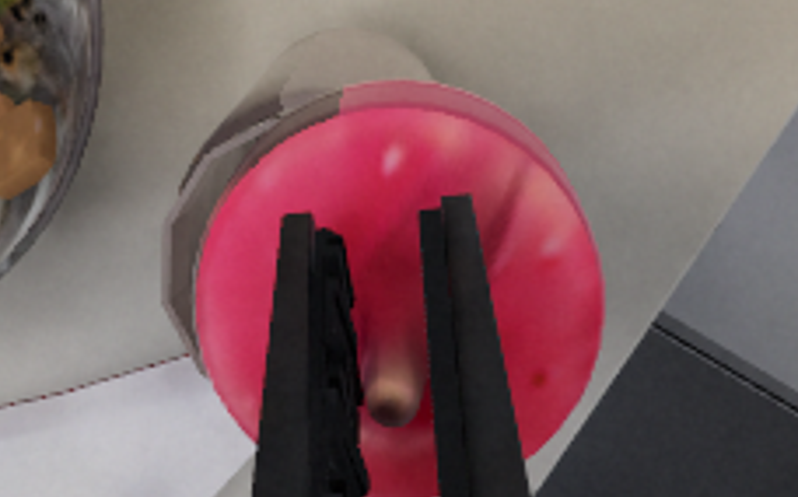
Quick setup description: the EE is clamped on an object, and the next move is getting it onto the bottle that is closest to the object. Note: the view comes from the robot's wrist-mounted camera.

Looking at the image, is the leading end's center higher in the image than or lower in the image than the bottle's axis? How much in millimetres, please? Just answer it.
Higher, 3.1 mm

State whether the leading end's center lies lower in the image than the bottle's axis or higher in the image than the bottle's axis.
Higher

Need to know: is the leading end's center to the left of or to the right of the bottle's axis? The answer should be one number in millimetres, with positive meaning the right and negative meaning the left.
14.2

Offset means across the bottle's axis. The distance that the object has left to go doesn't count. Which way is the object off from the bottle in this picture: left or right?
right

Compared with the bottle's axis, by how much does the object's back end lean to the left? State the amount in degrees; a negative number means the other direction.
1
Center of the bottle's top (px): (317, 271)
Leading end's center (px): (399, 271)
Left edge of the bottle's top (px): (159, 271)
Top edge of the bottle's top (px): (315, 113)
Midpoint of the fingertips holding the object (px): (385, 259)
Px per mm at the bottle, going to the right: 5.8
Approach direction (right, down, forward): [0.02, -0.15, 0.99]
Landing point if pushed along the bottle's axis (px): (399, 254)
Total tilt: 2°
